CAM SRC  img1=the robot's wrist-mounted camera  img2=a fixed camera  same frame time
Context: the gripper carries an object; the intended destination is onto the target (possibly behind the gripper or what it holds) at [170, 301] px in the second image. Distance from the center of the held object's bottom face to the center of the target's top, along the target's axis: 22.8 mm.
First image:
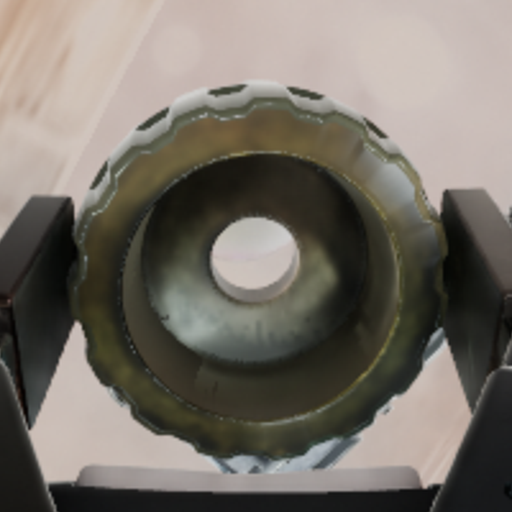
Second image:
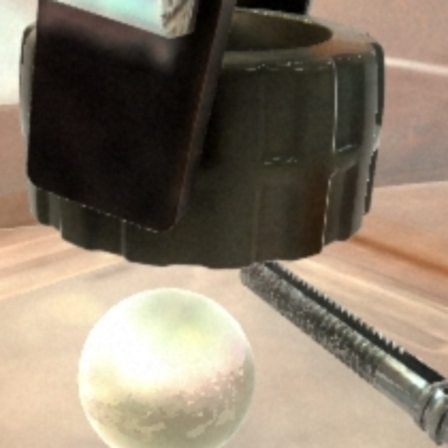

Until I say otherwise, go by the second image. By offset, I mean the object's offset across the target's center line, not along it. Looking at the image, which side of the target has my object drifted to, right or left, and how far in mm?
Right, 5.0 mm

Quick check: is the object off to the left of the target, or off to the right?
It's off to the right.

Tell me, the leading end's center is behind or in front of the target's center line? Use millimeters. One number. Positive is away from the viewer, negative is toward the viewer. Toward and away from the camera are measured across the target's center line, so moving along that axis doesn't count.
-0.7

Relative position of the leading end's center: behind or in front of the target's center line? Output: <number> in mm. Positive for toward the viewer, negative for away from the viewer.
0.7

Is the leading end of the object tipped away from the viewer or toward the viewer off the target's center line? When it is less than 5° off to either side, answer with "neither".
neither
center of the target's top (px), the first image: (241, 197)
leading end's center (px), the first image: (252, 247)
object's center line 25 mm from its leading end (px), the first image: (260, 285)
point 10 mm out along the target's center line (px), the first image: (244, 206)
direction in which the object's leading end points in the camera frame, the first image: [0.02, -0.04, 1.00]
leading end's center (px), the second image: (200, 196)
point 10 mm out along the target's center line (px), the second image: (171, 256)
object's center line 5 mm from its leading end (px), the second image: (201, 170)
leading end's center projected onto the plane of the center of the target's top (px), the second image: (195, 304)
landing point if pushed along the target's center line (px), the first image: (246, 220)
